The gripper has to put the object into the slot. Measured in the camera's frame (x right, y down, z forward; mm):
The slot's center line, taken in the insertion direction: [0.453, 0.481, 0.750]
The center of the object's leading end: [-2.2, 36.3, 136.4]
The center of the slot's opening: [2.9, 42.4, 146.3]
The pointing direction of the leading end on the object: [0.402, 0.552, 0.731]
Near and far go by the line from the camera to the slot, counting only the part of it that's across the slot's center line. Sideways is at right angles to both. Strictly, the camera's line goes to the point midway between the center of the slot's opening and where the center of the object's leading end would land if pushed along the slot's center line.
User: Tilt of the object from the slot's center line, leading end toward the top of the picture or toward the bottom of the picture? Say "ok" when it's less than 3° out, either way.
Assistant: Down
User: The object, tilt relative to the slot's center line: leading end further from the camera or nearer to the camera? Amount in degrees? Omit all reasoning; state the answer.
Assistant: 0°
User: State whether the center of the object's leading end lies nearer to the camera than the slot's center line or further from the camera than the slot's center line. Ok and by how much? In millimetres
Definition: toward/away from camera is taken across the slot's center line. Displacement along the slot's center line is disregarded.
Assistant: Nearer, 0.8 mm
